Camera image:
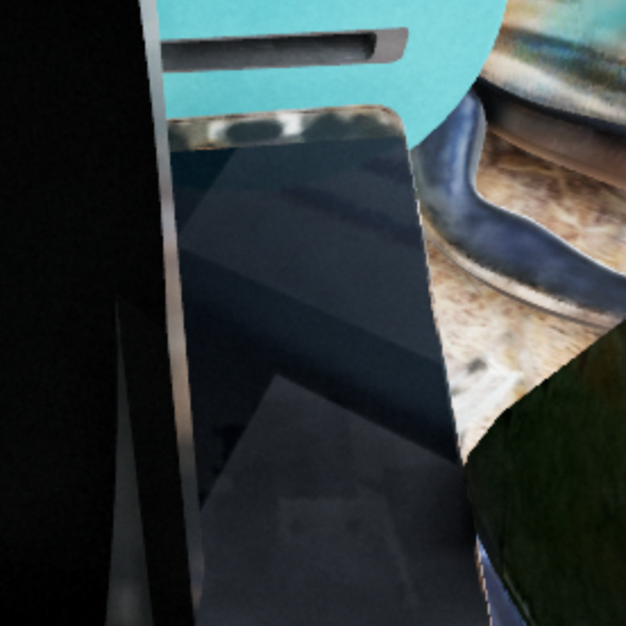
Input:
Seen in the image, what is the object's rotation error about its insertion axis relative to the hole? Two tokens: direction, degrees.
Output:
anticlockwise 2
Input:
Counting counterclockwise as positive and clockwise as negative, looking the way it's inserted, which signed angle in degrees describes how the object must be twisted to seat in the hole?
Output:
-2°
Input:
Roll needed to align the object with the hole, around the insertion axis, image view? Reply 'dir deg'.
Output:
cw 2
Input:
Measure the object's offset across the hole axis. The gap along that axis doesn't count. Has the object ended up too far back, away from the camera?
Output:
Yes
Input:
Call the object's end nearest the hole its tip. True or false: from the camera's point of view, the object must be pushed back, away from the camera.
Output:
False
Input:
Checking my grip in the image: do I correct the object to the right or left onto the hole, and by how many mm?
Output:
Left, 4.4 mm
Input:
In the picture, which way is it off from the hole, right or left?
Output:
right
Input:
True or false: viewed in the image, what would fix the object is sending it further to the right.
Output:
False
